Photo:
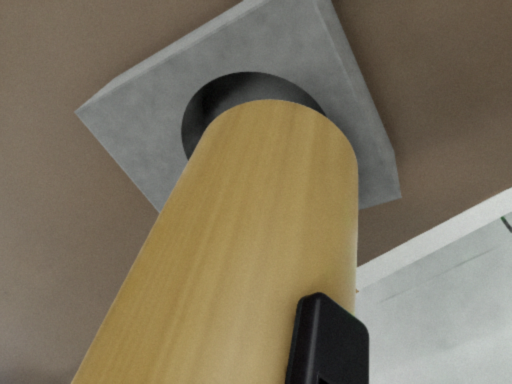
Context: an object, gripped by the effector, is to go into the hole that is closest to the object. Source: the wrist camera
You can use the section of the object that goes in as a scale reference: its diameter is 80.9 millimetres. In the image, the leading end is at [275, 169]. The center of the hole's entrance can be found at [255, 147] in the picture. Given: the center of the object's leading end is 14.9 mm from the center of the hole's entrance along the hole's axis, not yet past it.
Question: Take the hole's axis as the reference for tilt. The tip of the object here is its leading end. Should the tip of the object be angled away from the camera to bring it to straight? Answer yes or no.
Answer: yes
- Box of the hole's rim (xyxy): [181, 71, 334, 207]
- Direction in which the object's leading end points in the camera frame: [0.19, -0.65, 0.74]
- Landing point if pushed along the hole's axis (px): [279, 153]
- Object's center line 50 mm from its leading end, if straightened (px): [258, 238]
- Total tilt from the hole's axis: 3°
